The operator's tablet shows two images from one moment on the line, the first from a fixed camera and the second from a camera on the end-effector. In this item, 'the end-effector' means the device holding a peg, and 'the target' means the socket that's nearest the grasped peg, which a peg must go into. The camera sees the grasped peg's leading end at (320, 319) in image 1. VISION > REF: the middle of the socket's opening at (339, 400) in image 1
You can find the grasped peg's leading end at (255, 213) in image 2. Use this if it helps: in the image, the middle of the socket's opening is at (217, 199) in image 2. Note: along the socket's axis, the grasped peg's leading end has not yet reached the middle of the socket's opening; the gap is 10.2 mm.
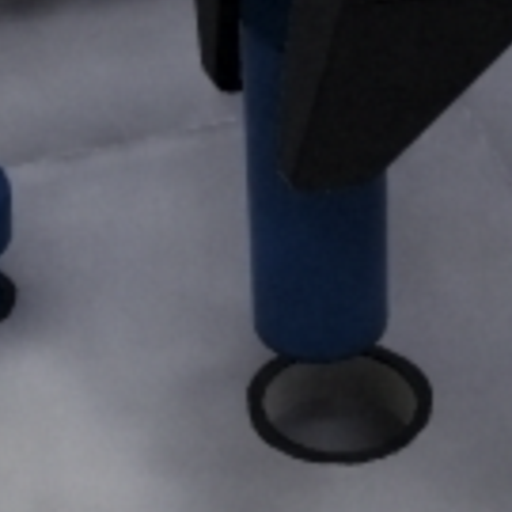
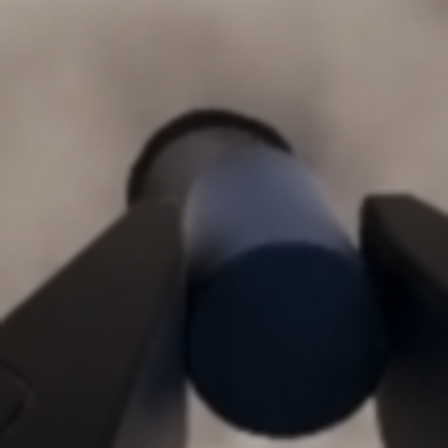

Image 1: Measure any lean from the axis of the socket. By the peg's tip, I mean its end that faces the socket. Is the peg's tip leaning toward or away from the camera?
It's leaning away from the camera.
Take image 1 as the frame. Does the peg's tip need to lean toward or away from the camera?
It needs to lean toward the camera.
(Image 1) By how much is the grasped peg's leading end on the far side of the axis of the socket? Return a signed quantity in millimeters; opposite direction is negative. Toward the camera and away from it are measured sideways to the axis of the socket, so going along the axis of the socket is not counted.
3.0
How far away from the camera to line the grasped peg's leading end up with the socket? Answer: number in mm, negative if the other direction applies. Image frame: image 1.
-3.0
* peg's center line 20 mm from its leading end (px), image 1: (317, 195)
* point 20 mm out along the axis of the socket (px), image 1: (342, 274)
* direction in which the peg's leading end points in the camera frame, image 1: [0.12, 0.68, 0.72]
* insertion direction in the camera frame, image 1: [0.08, 0.72, 0.69]
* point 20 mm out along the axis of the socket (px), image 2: (226, 244)
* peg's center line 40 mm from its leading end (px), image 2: (280, 312)
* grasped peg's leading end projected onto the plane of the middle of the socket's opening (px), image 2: (248, 192)
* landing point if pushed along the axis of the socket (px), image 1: (319, 382)
